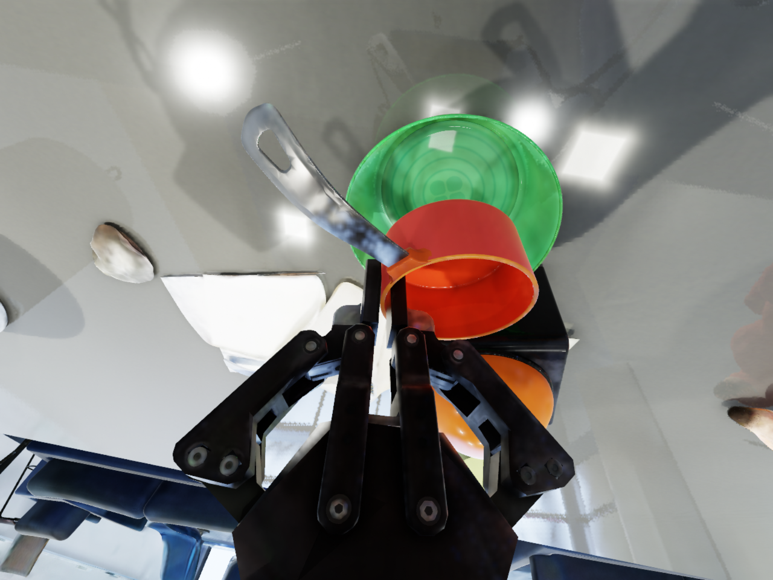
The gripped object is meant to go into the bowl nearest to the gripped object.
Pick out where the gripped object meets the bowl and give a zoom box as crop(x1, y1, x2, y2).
crop(240, 0, 670, 430)
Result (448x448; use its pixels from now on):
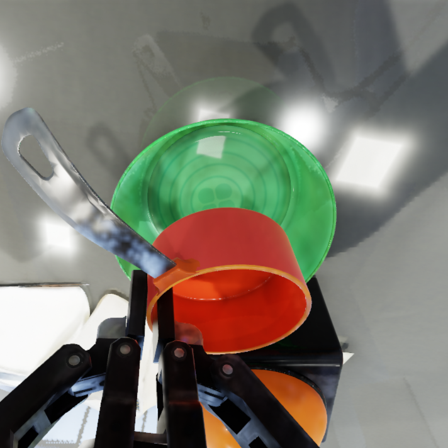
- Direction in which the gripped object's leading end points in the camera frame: [-0.02, -0.83, 0.55]
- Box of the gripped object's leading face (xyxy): [148, 205, 282, 294]
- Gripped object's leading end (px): (213, 256)

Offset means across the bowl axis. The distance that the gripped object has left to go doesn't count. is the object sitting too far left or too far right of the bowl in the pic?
too far left

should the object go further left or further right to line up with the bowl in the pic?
further right

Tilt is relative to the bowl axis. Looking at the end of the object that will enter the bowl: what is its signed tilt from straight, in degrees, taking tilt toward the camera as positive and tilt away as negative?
15°

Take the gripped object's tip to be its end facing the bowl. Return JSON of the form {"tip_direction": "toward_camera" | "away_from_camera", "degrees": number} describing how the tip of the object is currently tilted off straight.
{"tip_direction": "toward_camera", "degrees": 15}
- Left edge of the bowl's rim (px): (111, 239)
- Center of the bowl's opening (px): (215, 239)
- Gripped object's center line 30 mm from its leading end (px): (220, 306)
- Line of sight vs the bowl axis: 31°
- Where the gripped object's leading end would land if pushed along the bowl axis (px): (213, 240)
